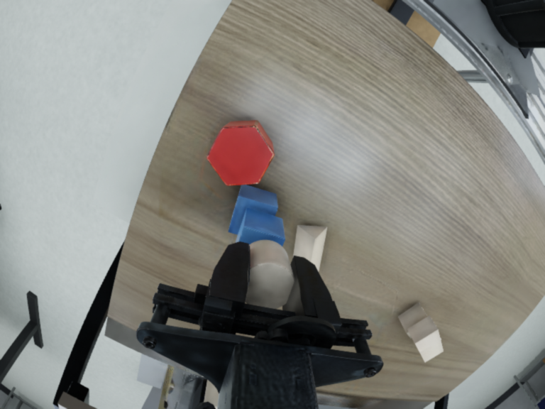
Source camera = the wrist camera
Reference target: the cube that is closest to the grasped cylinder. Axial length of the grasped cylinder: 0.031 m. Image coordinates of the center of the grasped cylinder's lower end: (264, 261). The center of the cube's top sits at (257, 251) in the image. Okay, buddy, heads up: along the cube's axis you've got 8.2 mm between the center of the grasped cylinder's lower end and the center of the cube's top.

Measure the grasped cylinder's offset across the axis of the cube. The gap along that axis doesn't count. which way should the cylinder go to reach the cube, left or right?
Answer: left
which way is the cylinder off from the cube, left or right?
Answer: right
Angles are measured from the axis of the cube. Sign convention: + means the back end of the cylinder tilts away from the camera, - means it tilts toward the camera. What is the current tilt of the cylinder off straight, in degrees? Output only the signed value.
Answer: -7
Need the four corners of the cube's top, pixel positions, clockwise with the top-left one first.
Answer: (243, 226), (286, 238), (271, 274), (231, 263)
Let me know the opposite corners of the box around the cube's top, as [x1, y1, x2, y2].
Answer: [231, 226, 286, 274]
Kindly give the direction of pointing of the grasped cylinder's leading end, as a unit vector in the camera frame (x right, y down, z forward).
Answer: [-0.08, -0.26, 0.96]
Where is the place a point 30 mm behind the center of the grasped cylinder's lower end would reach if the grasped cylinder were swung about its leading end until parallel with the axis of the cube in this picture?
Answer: (264, 293)
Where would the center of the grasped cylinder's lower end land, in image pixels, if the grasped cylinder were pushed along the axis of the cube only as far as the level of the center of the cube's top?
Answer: (264, 254)
